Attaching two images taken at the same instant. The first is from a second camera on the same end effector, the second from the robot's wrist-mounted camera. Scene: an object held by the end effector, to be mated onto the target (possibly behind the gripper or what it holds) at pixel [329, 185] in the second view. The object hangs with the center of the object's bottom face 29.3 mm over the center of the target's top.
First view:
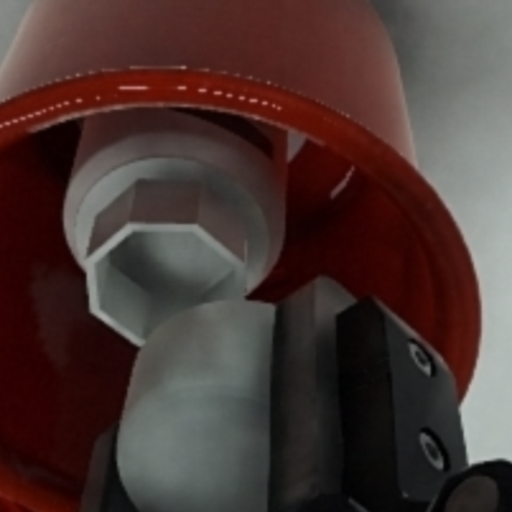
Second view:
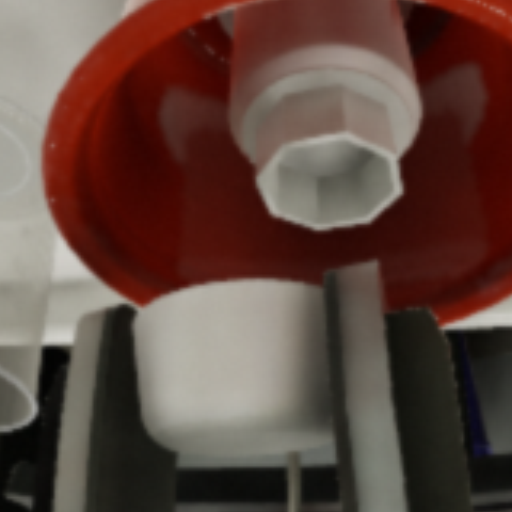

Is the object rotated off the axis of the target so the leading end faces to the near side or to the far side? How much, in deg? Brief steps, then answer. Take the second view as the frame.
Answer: Leading end at (244, 326)
10 mm back along its center line: (248, 393)
If it were straight, that would be at (243, 391)
The difference has a component of 3.5 px to the far side
At about 2.67 px/mm, that's 3.5 / 2.67 = 1.3 mm
Its tail end leans asin(1.3 / 10) = 7° that way, so its leading end points to the near side
=> Near side, 7°

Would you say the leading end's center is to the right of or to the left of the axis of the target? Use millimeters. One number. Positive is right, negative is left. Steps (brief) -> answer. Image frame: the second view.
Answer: Leading end at (244, 326), target at (329, 185)
Gap along the axis ≈ 29.3 mm
Pushed straight on, it lands at (249, 173)
Its miss has a component of 79.4 px left
Scale that way ≈ 5.78 px/mm
Offset = 79.4 / 5.78 = 13.7 mm
=> -13.7

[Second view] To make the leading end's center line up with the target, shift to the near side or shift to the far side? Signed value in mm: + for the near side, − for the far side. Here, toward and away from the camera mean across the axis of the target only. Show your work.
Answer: The second view: leading end at (244, 326), target at (329, 185)
The first view: leading end at (249, 399), target at (167, 287)
Let g be the gap along the axis, d the offset away from the second view's camera, and s the offset to the right in the second view
s ≈ -13.7 mm
In the second view it looks 19.2 mm out along the axis: 0.76 g + 0.65 d + 0.06 s = 19.2
In the first view it looks 13.4 mm out along the axis: 0.62 g - 0.61 d + 0.5 s = 13.4
Solving: g = 29.3 mm, d = -3.4 mm
=> -3.4

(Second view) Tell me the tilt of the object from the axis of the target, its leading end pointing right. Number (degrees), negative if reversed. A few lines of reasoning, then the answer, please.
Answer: Leading end at (244, 326)
10 mm back along its center line: (248, 393)
If it were straight, that would be at (243, 391)
The difference has a component of 4.7 px right
At about 7.22 px/mm, that's 4.7 / 7.22 = 0.7 mm
Its tail end leans asin(0.7 / 10) = 4° that way, so its leading end points left
=> -4
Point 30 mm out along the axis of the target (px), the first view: (148, 422)
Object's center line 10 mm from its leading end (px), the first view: (237, 448)
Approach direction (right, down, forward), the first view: [-0.02, -0.61, 0.79]
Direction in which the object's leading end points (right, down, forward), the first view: [0.10, -0.54, 0.83]
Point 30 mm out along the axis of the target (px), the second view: (338, 339)
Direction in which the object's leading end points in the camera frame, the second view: [-0.07, -0.93, 0.37]
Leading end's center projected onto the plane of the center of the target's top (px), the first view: (254, 268)

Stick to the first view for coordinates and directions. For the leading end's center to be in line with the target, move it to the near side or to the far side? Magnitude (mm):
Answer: Far side, 5.3 mm

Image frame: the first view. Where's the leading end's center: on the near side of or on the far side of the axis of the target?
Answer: Near side
